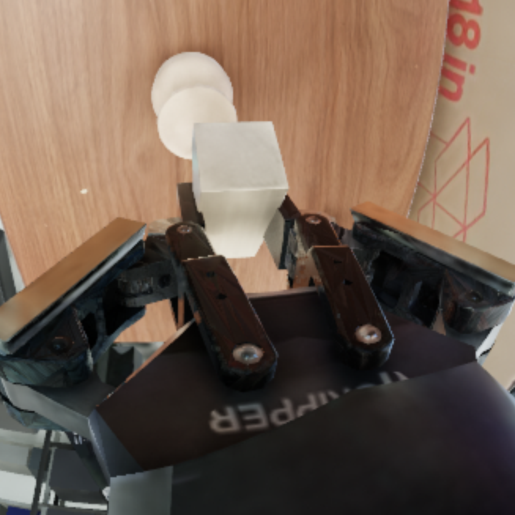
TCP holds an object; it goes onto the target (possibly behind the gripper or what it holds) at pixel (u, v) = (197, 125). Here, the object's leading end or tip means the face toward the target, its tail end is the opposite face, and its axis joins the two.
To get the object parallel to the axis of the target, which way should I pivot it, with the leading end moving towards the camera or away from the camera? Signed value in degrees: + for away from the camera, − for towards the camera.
+26
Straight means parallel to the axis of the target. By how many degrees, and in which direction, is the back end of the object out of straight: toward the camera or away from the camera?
26°, away from the camera
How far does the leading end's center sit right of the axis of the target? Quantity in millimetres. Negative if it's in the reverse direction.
+7.6
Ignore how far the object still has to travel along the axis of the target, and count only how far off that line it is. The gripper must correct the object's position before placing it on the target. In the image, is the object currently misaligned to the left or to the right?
To the right
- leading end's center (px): (224, 168)
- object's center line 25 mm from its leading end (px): (230, 222)
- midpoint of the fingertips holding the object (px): (225, 201)
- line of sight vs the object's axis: 57 degrees
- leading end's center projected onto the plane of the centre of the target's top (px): (213, 127)
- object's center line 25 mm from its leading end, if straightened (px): (232, 203)
